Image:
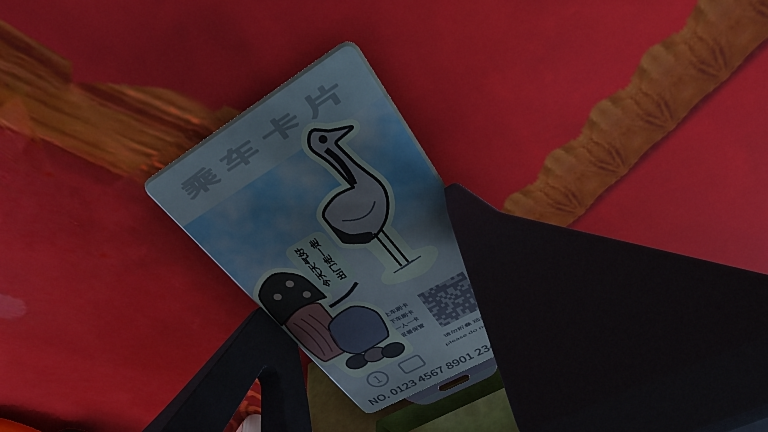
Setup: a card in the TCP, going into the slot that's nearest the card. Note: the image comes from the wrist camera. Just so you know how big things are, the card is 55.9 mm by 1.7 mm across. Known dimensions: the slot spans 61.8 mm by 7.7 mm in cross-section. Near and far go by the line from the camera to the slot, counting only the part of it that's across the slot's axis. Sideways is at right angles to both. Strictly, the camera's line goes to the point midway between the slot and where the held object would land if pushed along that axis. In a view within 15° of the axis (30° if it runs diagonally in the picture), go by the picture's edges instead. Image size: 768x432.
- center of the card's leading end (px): (459, 389)
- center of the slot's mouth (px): (463, 392)
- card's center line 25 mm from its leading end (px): (416, 335)
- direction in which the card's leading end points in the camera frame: [0.54, 0.74, 0.40]
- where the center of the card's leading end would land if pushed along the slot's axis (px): (463, 392)

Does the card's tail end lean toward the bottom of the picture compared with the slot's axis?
no

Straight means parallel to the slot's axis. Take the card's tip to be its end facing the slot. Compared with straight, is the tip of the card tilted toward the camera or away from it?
The tip is tilted 8° toward the camera.
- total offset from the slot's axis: 0.1 mm
